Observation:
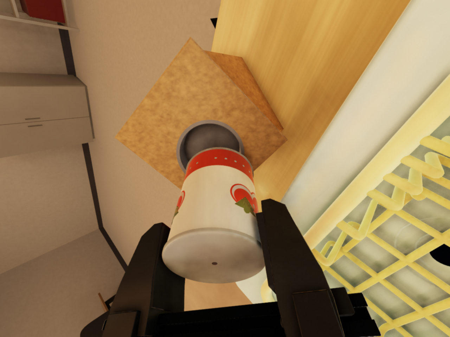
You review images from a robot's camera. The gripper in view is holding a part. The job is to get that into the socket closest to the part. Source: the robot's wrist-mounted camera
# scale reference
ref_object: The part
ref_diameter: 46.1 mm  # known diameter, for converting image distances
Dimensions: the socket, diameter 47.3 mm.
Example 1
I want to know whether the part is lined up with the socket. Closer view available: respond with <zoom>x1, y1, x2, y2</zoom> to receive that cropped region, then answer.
<zoom>130, 120, 330, 320</zoom>
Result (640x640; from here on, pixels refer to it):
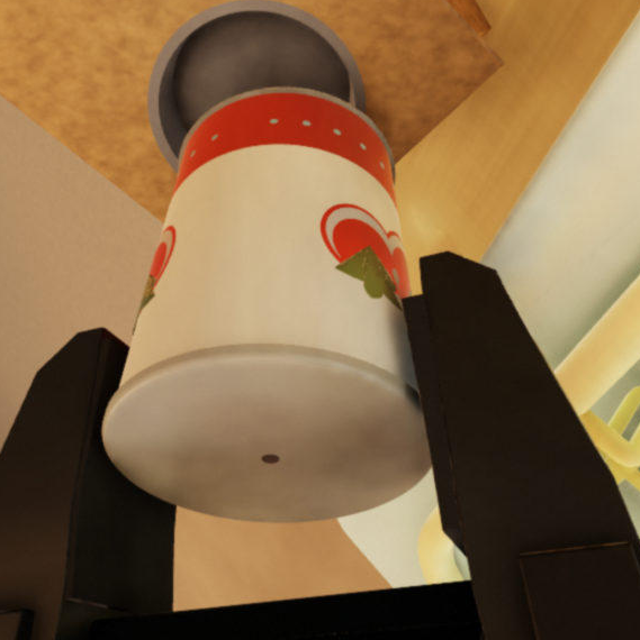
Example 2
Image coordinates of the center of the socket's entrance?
(256, 110)
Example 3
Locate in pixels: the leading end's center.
(286, 178)
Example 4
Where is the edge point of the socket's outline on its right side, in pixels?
(353, 124)
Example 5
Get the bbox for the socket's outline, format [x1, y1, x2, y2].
[159, 10, 355, 199]
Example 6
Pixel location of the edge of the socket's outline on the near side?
(270, 11)
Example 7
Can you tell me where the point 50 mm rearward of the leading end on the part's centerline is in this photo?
(274, 394)
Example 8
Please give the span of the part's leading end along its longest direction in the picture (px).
217 px
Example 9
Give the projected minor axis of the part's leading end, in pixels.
165 px
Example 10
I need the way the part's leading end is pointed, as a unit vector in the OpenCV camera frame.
[0.02, -0.62, 0.79]
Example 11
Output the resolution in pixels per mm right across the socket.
4.2
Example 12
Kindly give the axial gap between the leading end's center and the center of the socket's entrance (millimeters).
21.1 mm
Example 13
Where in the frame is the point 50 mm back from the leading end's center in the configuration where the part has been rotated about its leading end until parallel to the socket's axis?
(277, 322)
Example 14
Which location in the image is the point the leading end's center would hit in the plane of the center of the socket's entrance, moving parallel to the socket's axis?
(288, 144)
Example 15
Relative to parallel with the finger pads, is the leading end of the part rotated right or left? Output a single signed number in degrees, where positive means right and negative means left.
0
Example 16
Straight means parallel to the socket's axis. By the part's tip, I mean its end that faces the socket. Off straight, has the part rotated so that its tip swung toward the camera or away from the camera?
Toward the camera
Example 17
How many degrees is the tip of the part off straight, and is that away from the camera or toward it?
17°, toward the camera
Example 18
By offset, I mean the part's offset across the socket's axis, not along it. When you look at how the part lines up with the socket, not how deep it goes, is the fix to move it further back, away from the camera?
No
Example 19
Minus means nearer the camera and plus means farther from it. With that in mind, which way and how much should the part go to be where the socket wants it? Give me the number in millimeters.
-7.5 mm
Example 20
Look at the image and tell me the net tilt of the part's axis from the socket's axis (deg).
17 degrees
